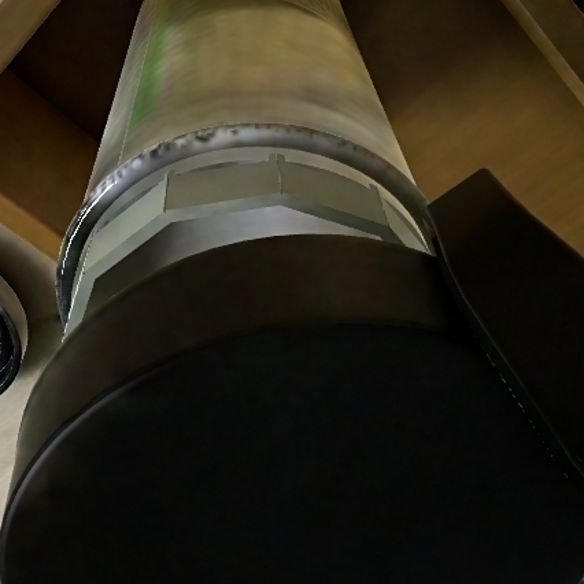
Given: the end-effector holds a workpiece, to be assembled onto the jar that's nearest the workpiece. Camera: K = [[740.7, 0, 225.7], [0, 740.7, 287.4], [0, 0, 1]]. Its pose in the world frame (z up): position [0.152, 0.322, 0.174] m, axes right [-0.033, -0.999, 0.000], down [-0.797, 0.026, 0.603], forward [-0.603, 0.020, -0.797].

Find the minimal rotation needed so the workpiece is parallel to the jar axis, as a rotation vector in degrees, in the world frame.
[-5, -5, 0]
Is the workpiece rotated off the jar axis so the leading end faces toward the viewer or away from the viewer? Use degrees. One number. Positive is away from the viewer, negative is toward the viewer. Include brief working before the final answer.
Leading end at x=287, y=465
10 mm back along its center line: x=306, y=551
If it were straight, that would be at x=295, y=558
The difference has a component of 6.1 px toward the viewer
At about 6.85 px/mm, that's 6.1 / 6.85 = 0.9 mm
Its back end leans asin(0.9 / 10) = 5° that way, so its leading end points away from the viewer
So: 5
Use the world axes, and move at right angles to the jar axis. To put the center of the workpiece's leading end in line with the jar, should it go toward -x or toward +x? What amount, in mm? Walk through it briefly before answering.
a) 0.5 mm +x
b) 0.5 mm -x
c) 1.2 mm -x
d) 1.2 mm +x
Move to the right ≈ -2.5 mm, along [0.05, -1.00, 0.00]
Move away from the viewer ≈ 1.1 mm, along [-1.00, -0.05, 0.00]
x: -2.5 × 0.05 + 1.1 × -1.0 = -1.2 mm
So: c
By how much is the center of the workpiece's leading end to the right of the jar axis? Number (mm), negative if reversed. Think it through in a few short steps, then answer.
Leading end at x=287, y=465, jar at x=256, y=363
Gap along the axis ≈ 15.6 mm
Pushed straight on, it lands at x=278, y=354
Its miss has a component of 22.1 px to the right
Scale that way ≈ 8.87 px/mm
Offset = 22.1 / 8.87 = 2.5 mm
So: 2.5
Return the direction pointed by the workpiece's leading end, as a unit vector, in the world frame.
[-0.09, 0.09, -0.99]
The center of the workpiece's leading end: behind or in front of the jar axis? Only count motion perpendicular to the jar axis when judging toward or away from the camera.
in front
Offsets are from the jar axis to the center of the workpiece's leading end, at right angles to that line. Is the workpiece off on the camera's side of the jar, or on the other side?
the camera's side
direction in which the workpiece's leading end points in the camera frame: [-0.09, -0.52, 0.85]
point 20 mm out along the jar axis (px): x=263, y=512
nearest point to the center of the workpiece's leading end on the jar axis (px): x=262, y=473
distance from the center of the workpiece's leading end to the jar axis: 2.7 mm
